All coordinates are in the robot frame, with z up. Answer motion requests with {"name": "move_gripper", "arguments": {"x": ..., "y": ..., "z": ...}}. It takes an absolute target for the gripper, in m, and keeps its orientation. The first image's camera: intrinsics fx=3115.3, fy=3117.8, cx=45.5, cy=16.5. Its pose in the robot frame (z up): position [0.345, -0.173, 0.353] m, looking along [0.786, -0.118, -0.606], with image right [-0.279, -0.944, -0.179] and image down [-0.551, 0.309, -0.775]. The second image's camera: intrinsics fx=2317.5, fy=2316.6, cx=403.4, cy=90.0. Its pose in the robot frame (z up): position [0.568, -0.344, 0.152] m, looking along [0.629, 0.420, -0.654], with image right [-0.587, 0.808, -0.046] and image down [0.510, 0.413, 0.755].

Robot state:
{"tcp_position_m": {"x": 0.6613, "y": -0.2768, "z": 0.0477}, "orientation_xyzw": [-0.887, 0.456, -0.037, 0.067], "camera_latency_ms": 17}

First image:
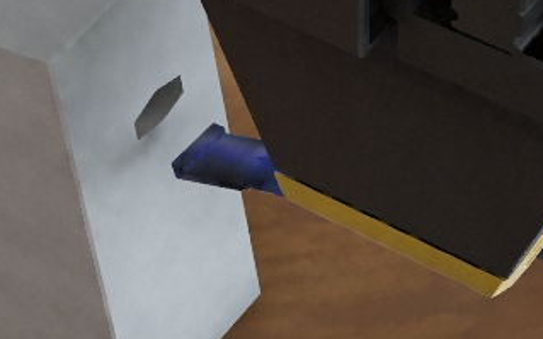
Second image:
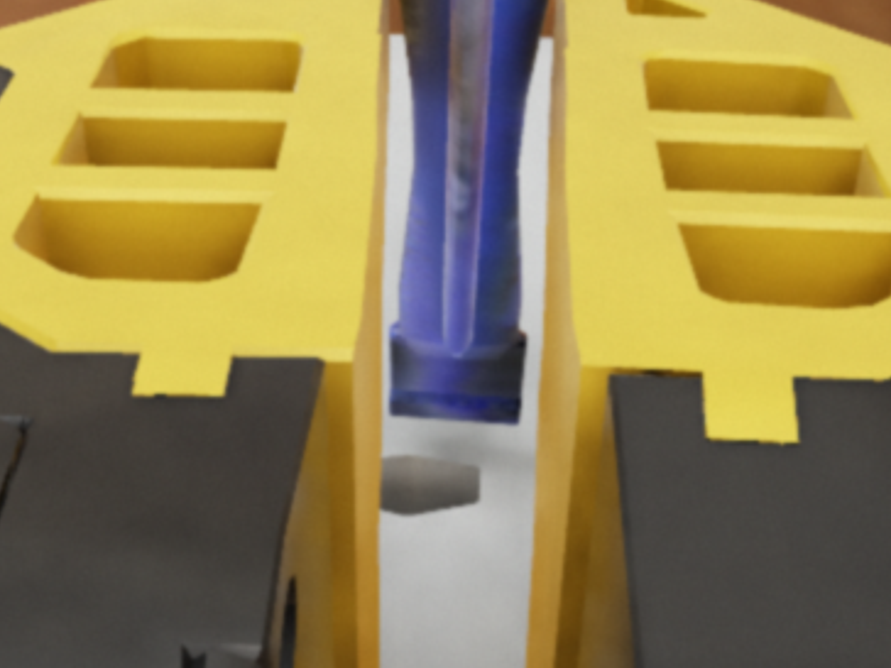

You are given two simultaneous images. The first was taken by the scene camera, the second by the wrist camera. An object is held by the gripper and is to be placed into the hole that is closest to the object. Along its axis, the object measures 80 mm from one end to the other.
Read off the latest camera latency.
17 ms
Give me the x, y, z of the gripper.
{"x": 0.6613, "y": -0.2768, "z": 0.0477}
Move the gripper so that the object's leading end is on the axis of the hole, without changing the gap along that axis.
{"name": "move_gripper", "arguments": {"x": 0.6637, "y": -0.2800, "z": 0.0503}}
